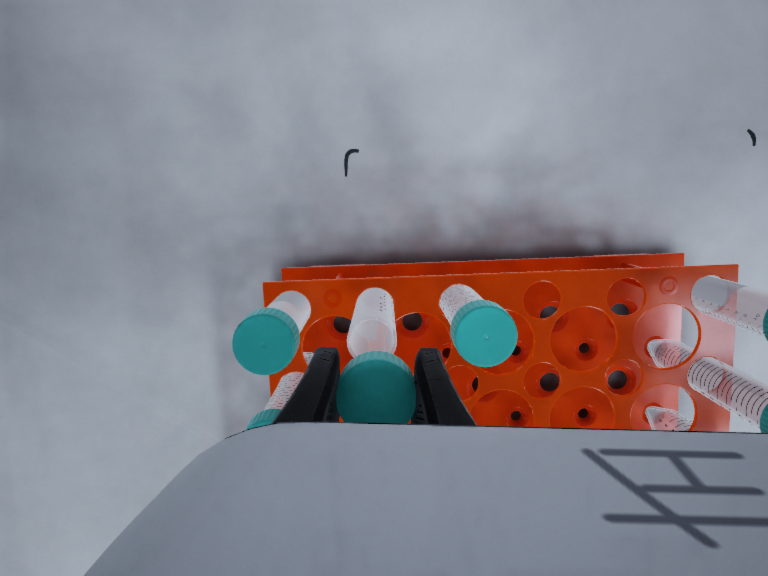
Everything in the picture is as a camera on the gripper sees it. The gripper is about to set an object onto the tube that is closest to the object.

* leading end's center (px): [376, 388]
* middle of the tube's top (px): [371, 341]
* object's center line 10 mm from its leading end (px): [376, 399]
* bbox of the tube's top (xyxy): [346, 316, 397, 365]
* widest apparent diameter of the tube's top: 51 px
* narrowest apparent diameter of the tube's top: 49 px
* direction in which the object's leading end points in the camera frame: [0.00, -0.10, 1.00]
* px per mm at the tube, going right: 3.0
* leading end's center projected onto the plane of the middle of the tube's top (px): [377, 355]

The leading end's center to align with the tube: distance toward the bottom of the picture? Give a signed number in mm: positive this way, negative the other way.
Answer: -4.9

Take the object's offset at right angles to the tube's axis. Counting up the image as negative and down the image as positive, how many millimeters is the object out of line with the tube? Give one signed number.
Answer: +4.9 mm

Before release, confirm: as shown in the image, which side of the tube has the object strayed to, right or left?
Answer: Right

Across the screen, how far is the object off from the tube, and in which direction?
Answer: 2.0 mm to the right

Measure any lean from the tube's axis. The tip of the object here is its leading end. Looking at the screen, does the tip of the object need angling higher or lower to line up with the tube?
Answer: Higher

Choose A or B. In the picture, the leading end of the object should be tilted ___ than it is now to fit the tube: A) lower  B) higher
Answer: B
